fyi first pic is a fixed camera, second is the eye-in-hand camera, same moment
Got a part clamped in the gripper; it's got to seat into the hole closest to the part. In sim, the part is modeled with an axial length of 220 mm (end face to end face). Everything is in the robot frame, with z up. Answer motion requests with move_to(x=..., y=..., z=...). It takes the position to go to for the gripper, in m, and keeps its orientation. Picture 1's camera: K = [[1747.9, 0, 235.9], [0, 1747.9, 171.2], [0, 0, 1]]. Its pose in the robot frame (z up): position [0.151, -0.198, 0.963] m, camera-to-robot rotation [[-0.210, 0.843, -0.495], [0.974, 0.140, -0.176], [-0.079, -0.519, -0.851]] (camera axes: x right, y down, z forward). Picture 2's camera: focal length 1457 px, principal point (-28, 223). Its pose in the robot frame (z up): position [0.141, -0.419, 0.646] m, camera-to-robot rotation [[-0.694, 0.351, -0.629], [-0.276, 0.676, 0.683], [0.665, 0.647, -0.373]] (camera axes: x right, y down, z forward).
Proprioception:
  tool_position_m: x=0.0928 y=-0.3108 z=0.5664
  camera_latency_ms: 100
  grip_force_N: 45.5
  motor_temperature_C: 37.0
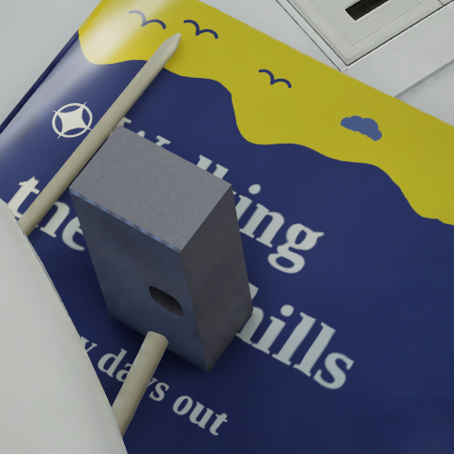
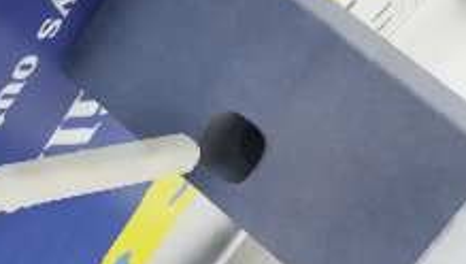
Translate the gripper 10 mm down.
move_to(x=0.0928, y=-0.3108, z=0.5564)
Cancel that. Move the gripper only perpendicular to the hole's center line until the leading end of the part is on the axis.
move_to(x=0.0917, y=-0.3136, z=0.5692)
